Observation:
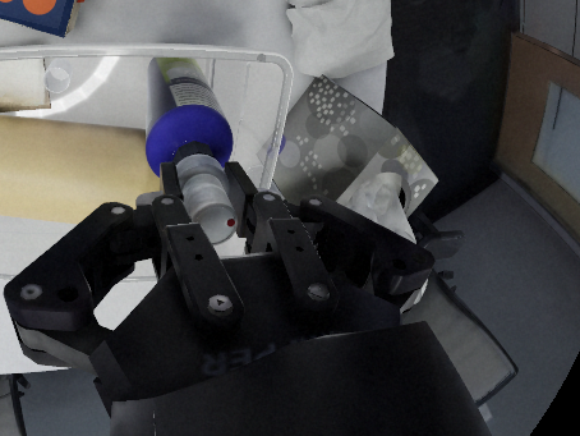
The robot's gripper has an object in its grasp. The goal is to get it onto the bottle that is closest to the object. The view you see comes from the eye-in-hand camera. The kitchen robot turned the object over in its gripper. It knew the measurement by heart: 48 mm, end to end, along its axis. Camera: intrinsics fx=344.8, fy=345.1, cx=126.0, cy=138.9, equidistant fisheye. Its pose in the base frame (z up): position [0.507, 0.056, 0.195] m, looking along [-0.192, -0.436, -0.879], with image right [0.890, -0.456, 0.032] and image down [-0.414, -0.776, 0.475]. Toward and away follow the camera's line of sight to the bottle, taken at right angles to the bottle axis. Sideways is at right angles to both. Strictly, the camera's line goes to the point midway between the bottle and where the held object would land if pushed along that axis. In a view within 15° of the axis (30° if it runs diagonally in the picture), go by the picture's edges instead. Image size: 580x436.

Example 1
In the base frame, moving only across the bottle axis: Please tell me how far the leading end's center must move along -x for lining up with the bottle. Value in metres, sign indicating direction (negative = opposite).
-0.0018

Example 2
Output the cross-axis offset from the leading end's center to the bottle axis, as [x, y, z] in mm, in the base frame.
[1.8, 1.8, 0.0]

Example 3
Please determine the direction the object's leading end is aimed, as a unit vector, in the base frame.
[-0.07, -0.23, -0.97]

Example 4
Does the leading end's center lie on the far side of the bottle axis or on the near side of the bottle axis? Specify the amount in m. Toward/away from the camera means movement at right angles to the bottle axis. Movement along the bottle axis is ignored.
far side, 0.0019 m

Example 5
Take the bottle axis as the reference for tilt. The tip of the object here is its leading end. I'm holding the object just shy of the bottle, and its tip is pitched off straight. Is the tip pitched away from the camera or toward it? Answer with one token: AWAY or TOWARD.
AWAY

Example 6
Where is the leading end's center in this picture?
(197, 180)

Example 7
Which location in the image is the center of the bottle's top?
(197, 171)

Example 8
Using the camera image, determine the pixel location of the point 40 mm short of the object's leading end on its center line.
(214, 216)

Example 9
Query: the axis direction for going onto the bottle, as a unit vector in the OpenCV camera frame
[-0.03, -0.48, 0.88]

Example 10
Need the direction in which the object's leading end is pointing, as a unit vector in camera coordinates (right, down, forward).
[0.02, -0.25, 0.97]

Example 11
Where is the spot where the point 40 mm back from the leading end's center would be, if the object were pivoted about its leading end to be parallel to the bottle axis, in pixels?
(216, 235)

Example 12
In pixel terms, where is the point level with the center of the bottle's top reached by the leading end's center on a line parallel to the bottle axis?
(195, 174)

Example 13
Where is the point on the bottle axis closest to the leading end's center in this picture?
(199, 176)
